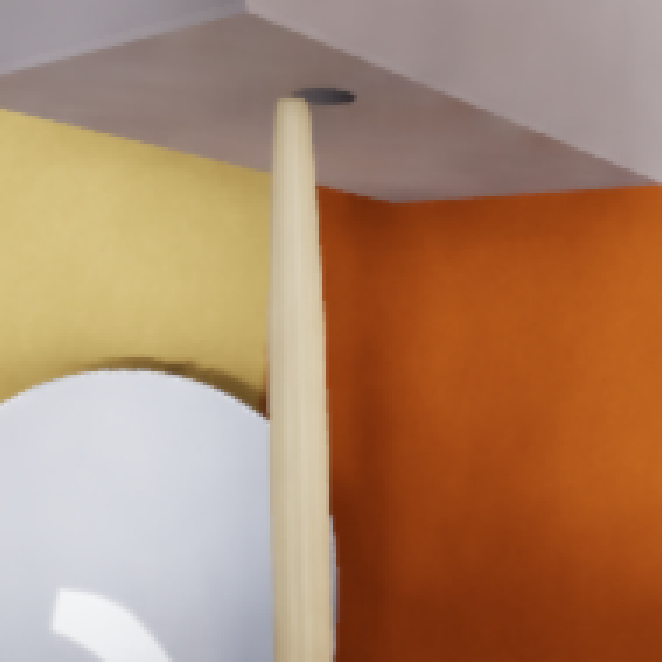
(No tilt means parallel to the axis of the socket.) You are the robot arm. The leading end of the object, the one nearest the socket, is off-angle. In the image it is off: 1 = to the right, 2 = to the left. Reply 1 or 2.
2

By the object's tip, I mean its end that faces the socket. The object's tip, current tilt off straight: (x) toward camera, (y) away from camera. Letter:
x

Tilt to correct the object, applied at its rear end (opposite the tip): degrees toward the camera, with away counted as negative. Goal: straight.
15°

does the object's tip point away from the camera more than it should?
no

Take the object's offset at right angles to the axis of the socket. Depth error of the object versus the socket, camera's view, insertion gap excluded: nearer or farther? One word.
nearer

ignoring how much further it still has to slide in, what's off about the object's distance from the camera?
it's too close

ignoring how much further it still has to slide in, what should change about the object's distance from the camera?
make it farther

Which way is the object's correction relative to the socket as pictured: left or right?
Right
